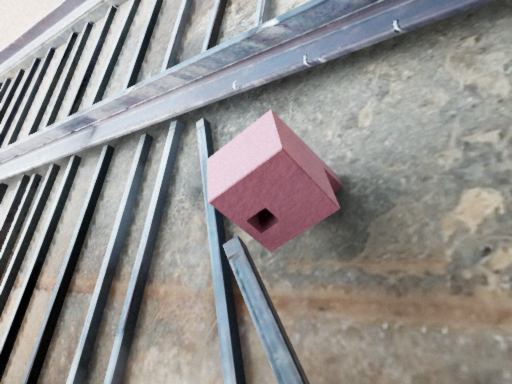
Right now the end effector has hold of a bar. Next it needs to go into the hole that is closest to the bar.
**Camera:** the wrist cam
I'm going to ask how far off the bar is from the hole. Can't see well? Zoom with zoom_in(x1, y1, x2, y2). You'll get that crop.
zoom_in(150, 170, 300, 320)
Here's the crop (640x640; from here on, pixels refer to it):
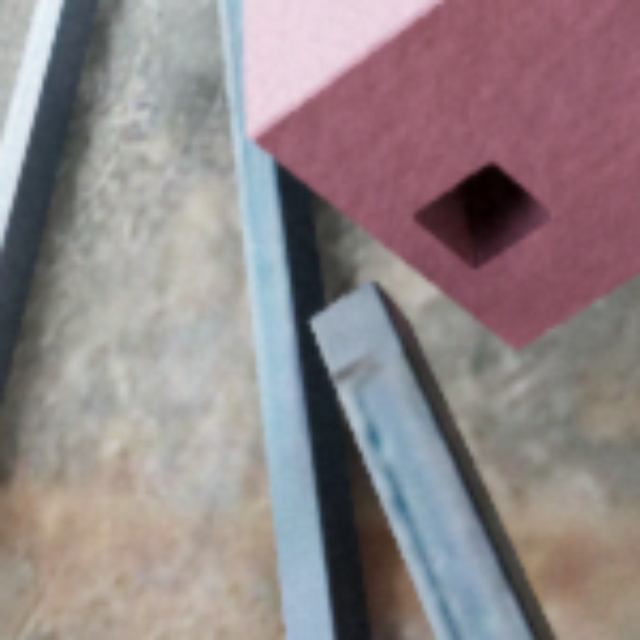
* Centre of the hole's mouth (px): (483, 216)
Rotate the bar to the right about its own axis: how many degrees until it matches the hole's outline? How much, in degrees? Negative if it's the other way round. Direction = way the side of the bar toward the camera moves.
-13
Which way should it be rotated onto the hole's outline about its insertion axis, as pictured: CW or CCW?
CCW
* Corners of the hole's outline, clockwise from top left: (409, 216), (491, 160), (556, 217), (475, 270)
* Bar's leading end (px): (358, 318)
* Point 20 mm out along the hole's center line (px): (501, 321)
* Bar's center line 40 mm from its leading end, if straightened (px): (379, 553)
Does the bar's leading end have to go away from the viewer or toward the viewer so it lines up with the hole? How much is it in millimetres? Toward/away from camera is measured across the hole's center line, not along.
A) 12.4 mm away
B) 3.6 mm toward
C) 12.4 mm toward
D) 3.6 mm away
C
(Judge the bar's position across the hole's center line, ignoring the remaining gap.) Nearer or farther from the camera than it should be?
farther
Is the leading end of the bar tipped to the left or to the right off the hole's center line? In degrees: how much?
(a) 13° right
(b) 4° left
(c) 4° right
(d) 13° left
d
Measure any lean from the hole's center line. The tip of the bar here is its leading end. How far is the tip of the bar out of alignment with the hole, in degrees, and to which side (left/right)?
13 degrees, left
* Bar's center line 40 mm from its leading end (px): (452, 535)
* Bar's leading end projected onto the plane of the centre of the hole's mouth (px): (356, 297)
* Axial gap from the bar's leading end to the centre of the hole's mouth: 4.1 mm
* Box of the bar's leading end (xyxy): [306, 275, 409, 359]
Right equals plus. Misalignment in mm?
-19.1 mm
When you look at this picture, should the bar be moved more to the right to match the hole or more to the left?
right
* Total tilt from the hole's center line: 13°
